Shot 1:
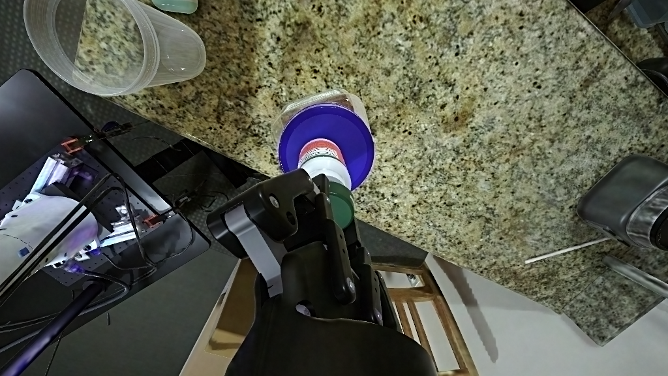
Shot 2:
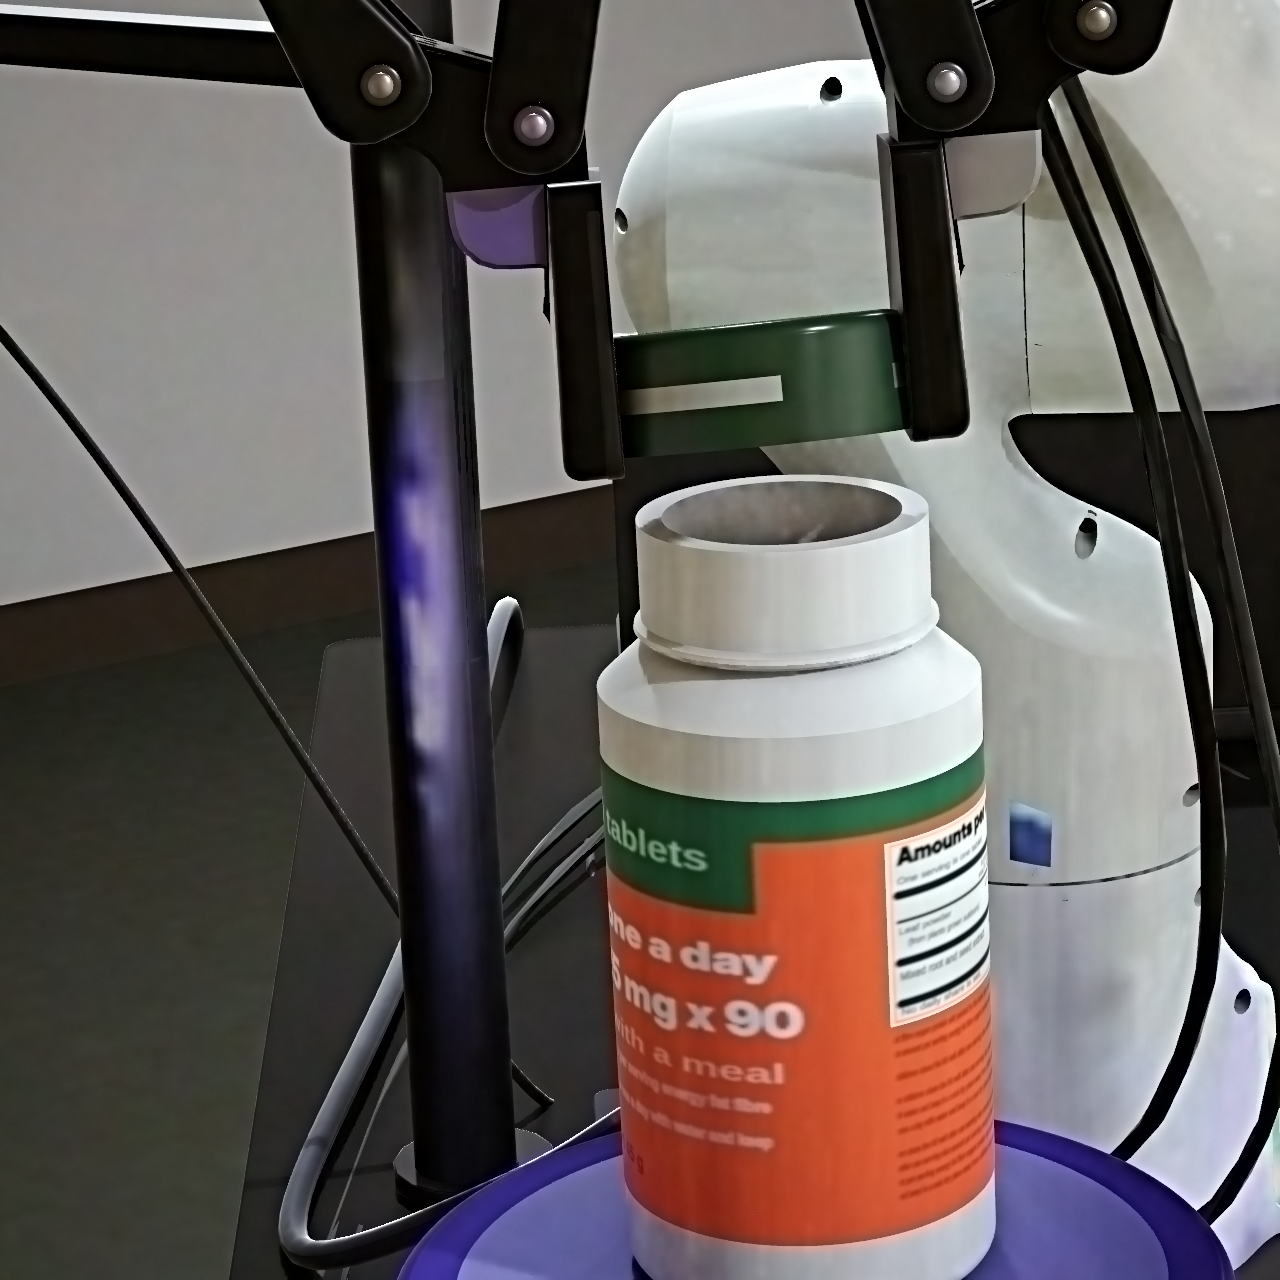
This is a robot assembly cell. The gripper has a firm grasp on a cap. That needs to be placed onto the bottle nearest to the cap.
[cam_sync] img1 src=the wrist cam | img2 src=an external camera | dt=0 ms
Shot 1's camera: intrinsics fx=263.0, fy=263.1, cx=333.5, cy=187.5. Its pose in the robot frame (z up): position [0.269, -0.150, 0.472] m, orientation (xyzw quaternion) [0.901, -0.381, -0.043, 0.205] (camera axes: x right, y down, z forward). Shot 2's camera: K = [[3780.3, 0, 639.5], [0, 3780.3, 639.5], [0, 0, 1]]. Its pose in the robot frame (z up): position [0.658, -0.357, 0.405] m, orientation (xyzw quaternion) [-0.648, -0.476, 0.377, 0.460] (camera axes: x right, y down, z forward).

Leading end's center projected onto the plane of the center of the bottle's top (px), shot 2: [769, 519]
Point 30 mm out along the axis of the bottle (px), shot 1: [326, 214]
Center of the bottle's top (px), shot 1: [324, 196]
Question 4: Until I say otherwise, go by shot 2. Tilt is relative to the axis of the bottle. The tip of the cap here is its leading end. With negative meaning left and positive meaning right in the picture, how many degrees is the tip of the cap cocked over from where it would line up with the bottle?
3.3°
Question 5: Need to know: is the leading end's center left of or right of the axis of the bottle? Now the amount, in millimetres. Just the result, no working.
1.6 mm left
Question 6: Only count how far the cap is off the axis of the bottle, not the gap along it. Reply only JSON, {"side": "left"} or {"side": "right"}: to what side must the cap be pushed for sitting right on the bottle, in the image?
{"side": "right"}
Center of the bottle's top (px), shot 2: [781, 512]
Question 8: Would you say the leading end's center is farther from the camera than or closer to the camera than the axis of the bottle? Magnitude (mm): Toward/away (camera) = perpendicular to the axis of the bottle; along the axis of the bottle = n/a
3.5 mm closer
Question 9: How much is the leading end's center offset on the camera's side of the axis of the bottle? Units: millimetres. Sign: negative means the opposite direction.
+3.5
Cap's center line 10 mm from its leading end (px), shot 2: [758, 363]
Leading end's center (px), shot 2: [765, 441]
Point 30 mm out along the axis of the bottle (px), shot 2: [772, 282]
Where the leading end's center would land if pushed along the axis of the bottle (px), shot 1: [329, 196]
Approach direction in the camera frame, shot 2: [0.05, 0.95, 0.29]
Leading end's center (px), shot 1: [330, 202]
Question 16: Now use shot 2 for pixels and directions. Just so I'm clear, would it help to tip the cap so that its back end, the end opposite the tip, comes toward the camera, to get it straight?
Yes
